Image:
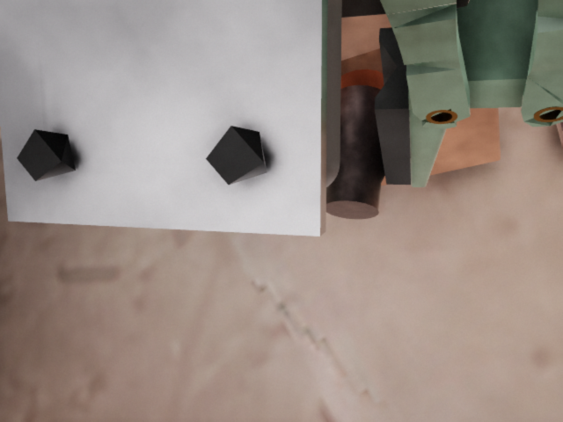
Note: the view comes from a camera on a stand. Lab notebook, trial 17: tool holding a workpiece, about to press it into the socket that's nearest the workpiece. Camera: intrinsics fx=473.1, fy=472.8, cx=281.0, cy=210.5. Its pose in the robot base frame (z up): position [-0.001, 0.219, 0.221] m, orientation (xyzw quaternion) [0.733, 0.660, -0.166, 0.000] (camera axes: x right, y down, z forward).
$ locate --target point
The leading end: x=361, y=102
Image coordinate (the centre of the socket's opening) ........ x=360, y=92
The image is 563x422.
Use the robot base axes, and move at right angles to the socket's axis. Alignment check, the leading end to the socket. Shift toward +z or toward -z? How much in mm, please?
0.6 mm +z

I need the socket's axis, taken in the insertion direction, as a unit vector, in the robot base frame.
[-0.97, 0.00, -0.25]

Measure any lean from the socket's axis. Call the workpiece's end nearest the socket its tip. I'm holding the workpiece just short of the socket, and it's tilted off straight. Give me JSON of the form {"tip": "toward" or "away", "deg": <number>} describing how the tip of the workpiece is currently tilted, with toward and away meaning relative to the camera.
{"tip": "toward", "deg": 8}

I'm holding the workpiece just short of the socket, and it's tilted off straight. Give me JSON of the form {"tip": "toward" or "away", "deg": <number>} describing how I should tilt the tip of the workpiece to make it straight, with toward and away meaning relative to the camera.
{"tip": "away", "deg": 8}

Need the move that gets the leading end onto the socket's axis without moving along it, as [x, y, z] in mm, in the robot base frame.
[-0.1, 0.0, 0.6]

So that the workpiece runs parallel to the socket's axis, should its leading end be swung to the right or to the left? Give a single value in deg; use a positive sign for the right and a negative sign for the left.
-10

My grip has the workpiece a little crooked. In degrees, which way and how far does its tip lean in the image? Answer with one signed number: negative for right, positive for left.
-10°

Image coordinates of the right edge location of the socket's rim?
x=392, y=87

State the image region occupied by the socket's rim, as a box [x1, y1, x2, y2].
[328, 69, 392, 113]

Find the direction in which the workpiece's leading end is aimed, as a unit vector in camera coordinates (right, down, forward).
[0.13, -0.94, 0.31]

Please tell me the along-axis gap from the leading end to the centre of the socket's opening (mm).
3.7

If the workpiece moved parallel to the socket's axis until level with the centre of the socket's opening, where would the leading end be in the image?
x=360, y=93

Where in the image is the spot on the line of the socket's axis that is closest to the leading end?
x=361, y=101
